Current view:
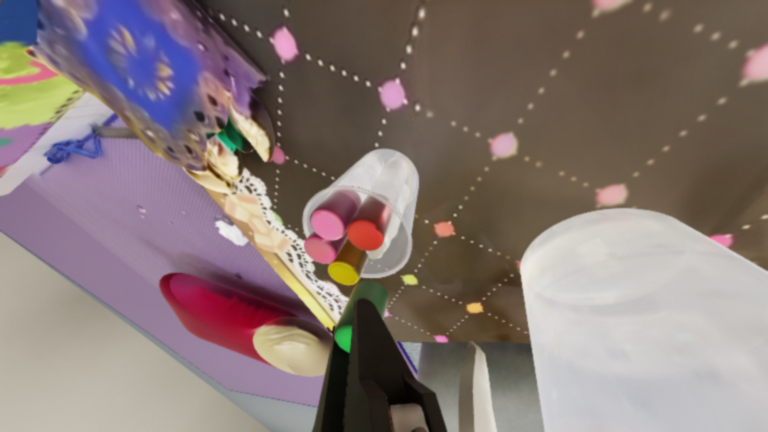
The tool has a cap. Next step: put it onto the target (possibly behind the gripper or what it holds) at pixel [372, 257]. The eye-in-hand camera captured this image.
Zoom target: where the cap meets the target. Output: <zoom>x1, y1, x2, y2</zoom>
<zoom>320, 230, 420, 330</zoom>
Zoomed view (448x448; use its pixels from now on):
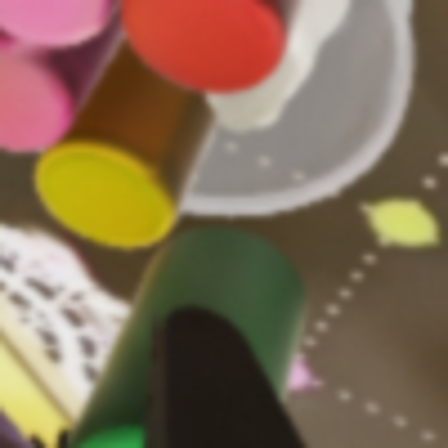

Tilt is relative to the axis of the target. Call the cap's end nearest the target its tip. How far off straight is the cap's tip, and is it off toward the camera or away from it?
12°, away from the camera

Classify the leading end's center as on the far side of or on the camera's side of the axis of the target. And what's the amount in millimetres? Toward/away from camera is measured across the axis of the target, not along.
7.3 mm to the far side

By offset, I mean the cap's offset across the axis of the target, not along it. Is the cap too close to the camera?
No.

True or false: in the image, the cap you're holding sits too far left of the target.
False

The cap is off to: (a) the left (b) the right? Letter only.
b

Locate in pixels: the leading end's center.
[227, 293]

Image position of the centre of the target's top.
[234, 121]

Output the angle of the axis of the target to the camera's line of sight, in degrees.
47

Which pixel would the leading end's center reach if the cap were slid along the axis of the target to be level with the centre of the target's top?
[266, 181]

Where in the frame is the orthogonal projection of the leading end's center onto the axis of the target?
[189, 230]
